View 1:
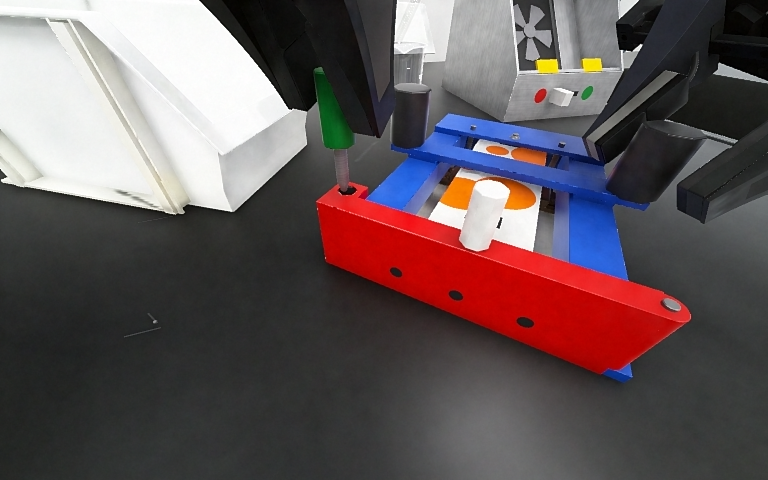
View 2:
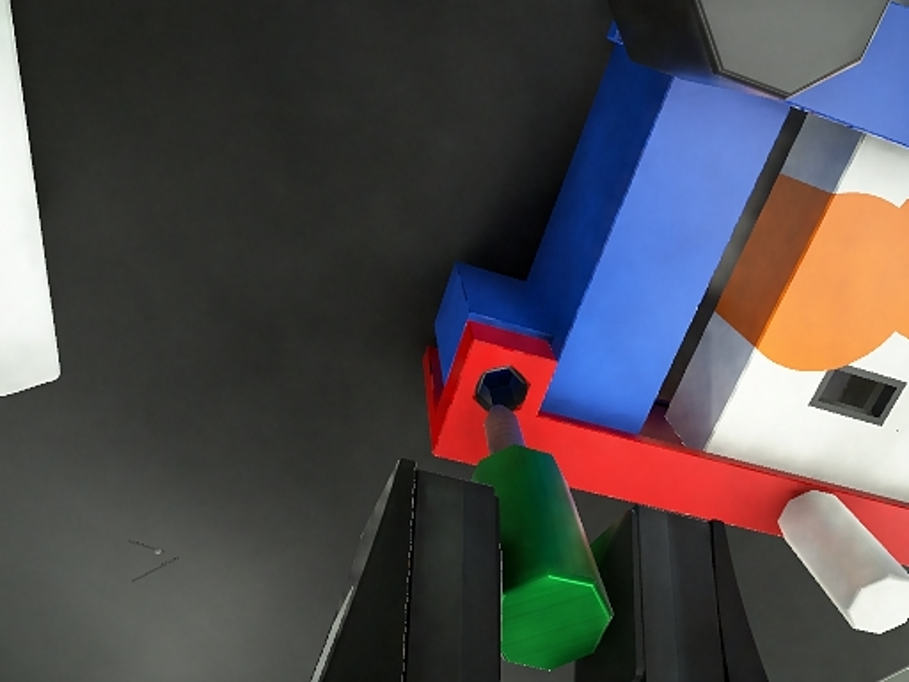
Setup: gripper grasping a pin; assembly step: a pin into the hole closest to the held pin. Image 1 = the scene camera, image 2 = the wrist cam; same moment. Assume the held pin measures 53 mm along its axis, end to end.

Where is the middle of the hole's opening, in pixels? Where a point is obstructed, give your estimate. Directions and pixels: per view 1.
(347, 190)
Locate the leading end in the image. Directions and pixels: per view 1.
(344, 190)
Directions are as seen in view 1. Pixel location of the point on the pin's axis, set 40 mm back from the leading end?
(335, 105)
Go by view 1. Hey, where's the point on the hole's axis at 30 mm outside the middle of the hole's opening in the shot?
(343, 132)
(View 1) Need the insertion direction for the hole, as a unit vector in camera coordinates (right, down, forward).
[-0.03, 0.74, 0.67]
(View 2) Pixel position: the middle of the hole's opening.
(501, 390)
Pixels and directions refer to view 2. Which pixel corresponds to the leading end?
(498, 411)
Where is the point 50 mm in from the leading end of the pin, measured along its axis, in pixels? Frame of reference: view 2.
(545, 607)
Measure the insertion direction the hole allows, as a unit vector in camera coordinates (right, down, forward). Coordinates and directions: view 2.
[-0.08, -0.39, 0.92]
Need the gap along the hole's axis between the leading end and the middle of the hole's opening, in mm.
1.7 mm
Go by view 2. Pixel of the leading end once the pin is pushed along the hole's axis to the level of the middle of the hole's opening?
(496, 406)
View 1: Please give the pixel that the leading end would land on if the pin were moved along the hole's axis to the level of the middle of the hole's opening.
(344, 193)
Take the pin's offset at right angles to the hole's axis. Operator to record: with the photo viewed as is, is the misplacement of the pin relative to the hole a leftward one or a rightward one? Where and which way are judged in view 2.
Leftward
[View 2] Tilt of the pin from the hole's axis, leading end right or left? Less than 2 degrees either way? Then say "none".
none
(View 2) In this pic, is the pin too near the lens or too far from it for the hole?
Too far
